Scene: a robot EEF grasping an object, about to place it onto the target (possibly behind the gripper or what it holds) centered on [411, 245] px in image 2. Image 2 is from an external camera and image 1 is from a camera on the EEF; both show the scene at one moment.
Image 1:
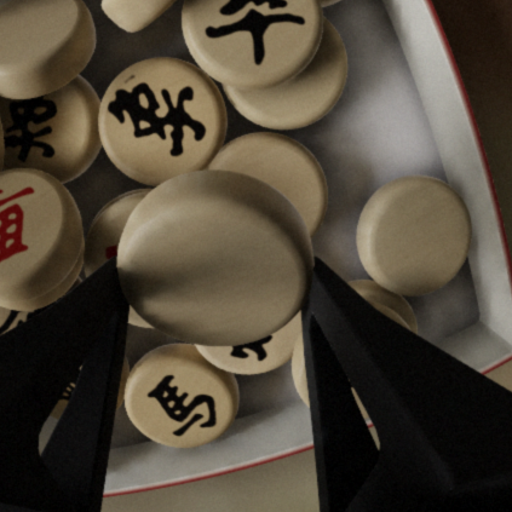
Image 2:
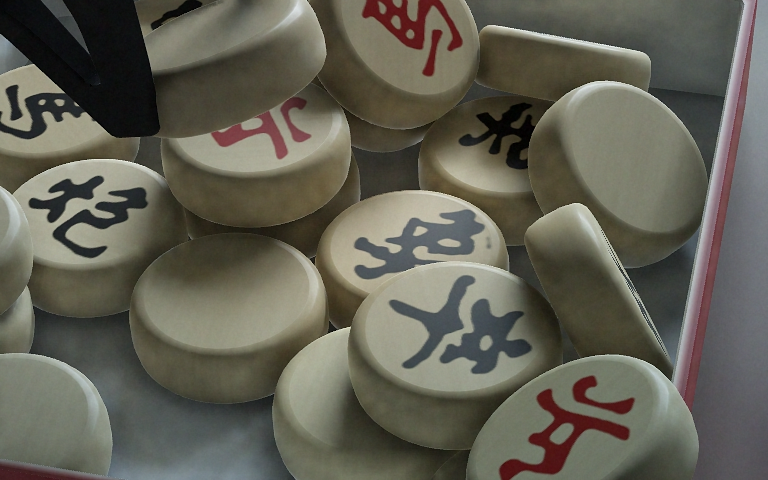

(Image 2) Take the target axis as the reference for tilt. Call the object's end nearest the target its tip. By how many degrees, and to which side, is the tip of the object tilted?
17° to the right

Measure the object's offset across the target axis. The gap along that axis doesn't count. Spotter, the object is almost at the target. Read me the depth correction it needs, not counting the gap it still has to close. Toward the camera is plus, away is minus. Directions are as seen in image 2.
+3.5 mm

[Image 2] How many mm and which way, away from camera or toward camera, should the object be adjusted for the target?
3.5 mm toward the camera.

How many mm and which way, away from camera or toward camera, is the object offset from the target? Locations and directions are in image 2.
3.5 mm away from the camera.

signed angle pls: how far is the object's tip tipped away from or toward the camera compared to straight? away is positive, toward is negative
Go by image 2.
-17°

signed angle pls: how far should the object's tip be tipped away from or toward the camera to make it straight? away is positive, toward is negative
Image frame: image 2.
+17°

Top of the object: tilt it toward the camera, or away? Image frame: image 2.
Toward

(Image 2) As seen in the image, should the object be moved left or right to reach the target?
Right

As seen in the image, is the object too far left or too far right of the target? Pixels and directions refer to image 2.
Too far left

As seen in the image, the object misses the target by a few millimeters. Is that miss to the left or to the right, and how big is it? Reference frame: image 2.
To the left, 38.2 mm
